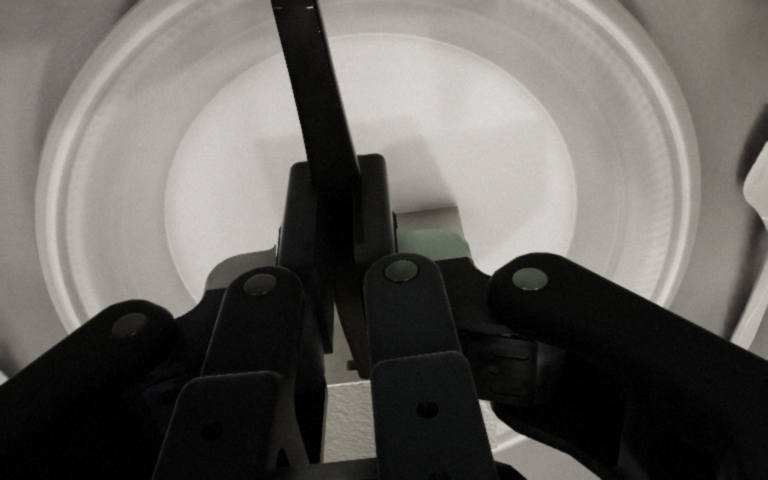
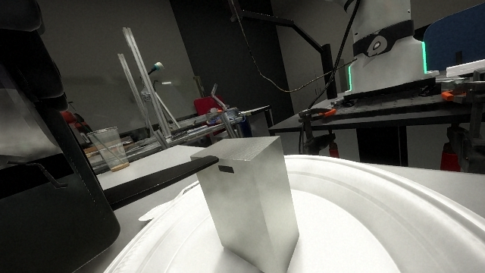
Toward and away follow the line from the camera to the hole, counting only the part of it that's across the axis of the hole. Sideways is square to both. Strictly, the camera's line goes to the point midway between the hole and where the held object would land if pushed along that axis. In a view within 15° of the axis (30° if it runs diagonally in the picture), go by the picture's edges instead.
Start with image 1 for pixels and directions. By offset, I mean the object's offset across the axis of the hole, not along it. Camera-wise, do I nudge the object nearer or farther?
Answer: farther
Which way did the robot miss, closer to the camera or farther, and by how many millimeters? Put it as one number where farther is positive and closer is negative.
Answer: -8.2 mm
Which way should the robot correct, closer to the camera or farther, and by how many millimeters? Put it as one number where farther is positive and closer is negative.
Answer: +8.2 mm
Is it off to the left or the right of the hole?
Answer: right
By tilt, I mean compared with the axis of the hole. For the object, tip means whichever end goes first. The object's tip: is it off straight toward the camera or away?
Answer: Away, by 8°.
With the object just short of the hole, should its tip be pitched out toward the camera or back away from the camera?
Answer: Out toward the camera
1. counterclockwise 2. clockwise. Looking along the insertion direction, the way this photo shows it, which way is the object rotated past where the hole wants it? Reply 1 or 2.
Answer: 2
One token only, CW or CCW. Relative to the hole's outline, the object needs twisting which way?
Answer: CCW
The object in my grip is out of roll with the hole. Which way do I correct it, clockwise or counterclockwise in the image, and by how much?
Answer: Counterclockwise, by 10°.
